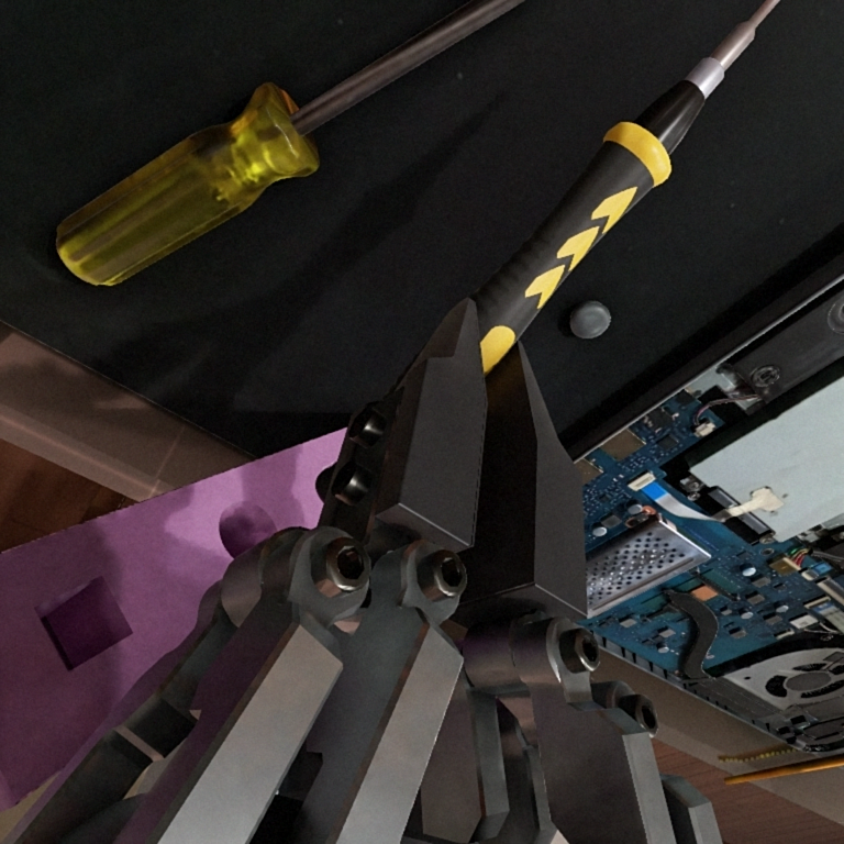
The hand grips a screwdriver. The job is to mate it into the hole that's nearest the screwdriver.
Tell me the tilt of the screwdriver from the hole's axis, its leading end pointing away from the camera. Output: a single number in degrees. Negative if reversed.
-12
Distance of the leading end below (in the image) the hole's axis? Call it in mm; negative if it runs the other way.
3.9
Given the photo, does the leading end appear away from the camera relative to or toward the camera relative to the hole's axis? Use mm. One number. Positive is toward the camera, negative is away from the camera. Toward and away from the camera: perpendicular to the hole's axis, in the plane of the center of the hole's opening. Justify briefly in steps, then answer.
Leading end at (332, 500), hole at (250, 533)
Gap along the axis ≈ 27.2 mm
Pushed straight in, it lands at (259, 545)
Its miss has a component of 2.2 px away from the camera
Scale that way ≈ 3.03 px/mm
Offset = 2.2 / 3.03 = 0.7 mm
Answer: -0.7
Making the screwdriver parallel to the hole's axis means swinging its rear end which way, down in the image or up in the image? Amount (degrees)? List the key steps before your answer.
Leading end at (332, 500)
50 mm back along its center line: (475, 338)
If it were straight, that would be at (509, 393)
The difference has a component of 66.6 px up in the image
At about 4.9 px/mm, that's 66.6 / 4.9 = 13.6 mm
Its rear end leans asin(13.6 / 50) = 16° that way, so its leading end points down in the image
Answer: down, 16°
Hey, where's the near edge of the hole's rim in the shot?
(225, 548)
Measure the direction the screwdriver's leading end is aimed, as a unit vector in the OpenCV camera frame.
[-0.65, 0.73, 0.23]
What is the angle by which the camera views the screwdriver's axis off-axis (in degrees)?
65°
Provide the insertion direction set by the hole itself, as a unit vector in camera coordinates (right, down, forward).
[-0.76, 0.48, 0.44]
